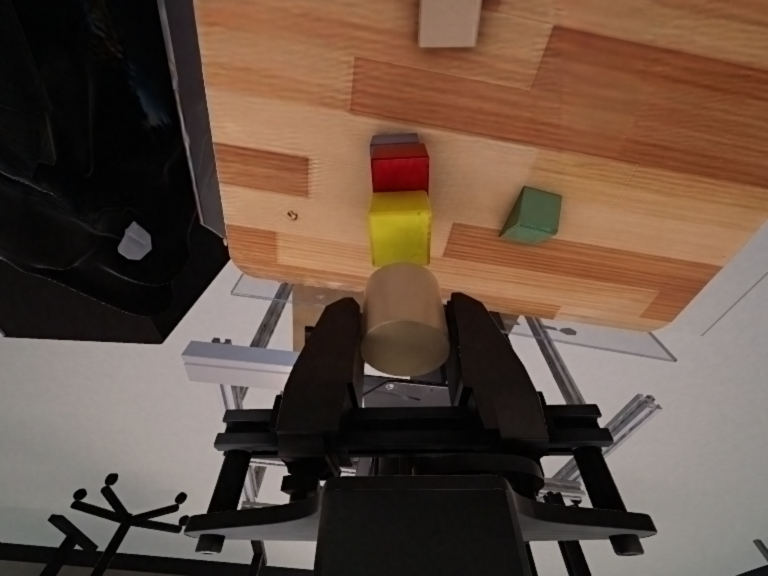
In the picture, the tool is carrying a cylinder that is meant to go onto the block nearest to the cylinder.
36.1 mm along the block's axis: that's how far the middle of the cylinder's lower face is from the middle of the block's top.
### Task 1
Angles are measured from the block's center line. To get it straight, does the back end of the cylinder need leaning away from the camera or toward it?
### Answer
Toward the camera
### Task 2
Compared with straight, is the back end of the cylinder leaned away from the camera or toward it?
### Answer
Away from the camera
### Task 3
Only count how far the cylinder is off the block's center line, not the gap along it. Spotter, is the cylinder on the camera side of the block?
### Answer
No
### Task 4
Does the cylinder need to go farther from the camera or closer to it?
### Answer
Closer to the camera, by 3 mm.
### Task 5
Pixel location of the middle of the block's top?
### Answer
(399, 241)
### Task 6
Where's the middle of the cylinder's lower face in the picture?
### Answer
(401, 291)
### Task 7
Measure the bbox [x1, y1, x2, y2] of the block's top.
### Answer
[366, 211, 430, 268]
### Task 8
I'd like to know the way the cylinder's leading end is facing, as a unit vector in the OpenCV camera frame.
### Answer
[0.01, -0.65, 0.76]
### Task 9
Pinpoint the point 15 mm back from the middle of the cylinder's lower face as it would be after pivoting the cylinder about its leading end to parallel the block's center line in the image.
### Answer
(402, 317)
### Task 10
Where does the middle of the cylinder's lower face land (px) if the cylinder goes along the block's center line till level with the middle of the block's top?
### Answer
(400, 246)
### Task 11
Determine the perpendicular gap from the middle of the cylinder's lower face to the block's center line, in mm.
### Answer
3
